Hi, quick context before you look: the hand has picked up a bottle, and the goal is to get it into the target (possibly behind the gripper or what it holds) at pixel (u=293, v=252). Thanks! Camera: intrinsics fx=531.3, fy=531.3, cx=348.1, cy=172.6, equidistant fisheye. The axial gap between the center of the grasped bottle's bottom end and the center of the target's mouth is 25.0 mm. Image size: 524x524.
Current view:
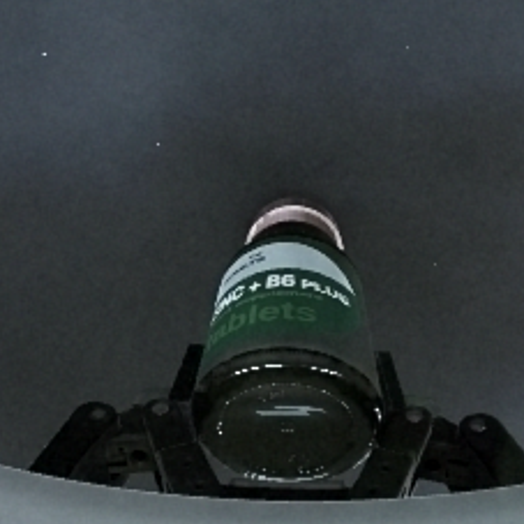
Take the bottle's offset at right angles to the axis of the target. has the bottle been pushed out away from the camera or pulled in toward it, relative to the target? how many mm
pulled in toward the camera, 4.2 mm
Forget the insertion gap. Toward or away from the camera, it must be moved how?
Away from the camera
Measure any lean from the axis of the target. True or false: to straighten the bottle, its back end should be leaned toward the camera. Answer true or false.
true
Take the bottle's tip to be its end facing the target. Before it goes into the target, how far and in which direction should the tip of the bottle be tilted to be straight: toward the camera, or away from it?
6° away from the camera
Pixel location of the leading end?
(292, 263)
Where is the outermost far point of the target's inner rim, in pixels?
(293, 292)
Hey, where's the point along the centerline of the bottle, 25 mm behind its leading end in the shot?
(291, 290)
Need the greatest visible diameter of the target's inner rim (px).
89
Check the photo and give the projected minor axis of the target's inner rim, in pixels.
81
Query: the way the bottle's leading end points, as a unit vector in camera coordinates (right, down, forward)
[-0.07, -0.34, 0.94]
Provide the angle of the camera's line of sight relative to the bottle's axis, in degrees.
29
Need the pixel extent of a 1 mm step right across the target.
1.8
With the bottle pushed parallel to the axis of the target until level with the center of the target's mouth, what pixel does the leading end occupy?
(293, 245)
